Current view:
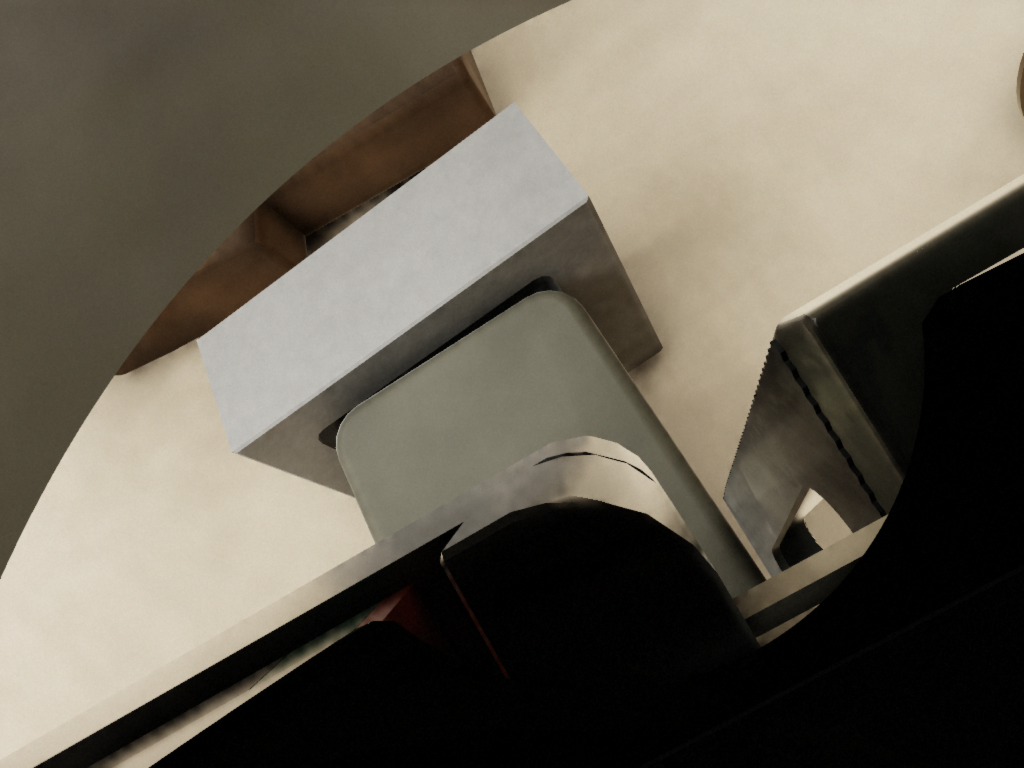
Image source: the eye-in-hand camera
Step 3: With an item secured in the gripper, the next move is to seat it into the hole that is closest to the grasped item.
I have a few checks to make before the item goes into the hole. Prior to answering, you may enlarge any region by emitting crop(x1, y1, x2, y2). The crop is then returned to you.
crop(170, 50, 630, 510)
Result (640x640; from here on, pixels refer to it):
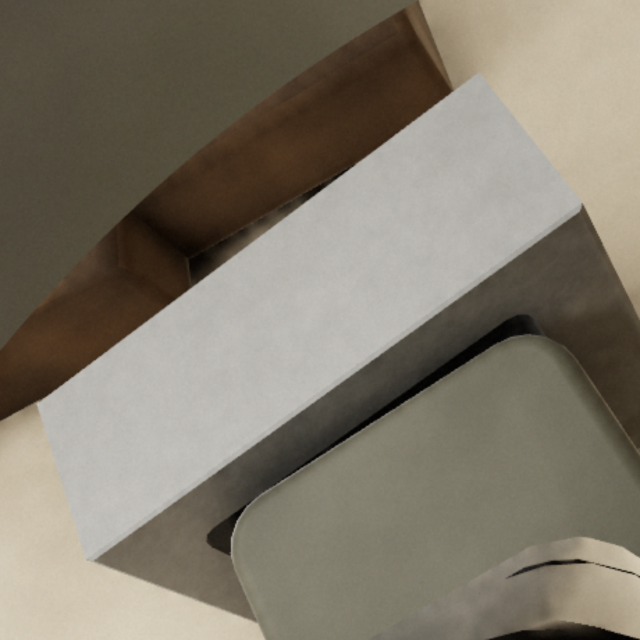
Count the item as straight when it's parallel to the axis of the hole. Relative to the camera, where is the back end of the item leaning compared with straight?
Away from the camera
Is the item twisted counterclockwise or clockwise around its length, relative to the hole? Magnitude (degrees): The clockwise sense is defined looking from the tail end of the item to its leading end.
Clockwise, 4°
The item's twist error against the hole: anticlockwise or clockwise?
The twist error is clockwise.
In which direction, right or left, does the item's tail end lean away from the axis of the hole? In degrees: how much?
0°
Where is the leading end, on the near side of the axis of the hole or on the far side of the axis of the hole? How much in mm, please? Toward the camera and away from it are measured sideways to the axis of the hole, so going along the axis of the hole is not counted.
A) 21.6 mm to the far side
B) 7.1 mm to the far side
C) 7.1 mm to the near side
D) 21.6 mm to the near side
C
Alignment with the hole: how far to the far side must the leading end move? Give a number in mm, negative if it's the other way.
+7.1
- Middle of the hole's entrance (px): (383, 447)
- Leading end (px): (388, 430)
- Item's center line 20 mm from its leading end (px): (452, 547)
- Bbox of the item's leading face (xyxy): [236, 327, 534, 525]
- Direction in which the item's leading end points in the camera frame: [-0.46, -0.79, 0.41]
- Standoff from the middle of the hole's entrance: 2.5 mm
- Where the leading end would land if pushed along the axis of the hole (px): (381, 417)
